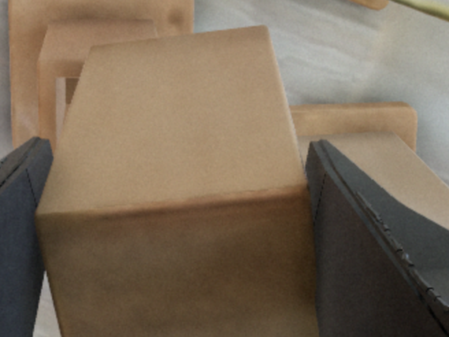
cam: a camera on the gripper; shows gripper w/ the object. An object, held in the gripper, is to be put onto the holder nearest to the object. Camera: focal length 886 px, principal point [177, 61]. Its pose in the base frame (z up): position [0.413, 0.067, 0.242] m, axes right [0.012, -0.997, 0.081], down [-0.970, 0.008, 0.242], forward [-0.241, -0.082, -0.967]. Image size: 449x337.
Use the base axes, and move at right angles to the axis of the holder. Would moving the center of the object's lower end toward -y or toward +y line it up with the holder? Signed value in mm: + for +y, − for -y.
+21

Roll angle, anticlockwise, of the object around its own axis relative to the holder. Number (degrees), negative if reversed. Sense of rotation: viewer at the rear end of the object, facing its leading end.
+9

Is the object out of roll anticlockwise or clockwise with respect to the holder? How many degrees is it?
anticlockwise, 9 deg

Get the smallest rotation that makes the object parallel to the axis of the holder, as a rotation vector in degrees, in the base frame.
[5, 6, 0]

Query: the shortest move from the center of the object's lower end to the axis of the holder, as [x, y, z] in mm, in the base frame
[-3.0, 21.2, 0.0]

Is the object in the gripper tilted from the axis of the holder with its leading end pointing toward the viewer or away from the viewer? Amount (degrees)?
toward, 5 deg

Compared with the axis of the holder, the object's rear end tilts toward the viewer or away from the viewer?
away

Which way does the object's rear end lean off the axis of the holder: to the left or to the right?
left

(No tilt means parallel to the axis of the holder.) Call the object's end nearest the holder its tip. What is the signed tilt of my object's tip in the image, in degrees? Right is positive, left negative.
6°

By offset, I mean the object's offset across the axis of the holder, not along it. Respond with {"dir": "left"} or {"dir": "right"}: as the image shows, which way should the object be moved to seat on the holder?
{"dir": "left"}

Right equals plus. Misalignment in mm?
21 mm

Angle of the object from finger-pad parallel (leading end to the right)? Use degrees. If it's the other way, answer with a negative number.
-1
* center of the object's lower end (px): [190, 117]
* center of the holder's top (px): [101, 120]
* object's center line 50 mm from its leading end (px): [189, 225]
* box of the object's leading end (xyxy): [88, 22, 286, 205]
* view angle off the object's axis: 24 deg
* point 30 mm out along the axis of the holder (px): [101, 162]
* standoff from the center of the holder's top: 8 mm
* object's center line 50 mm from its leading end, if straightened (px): [215, 198]
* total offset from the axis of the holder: 21 mm
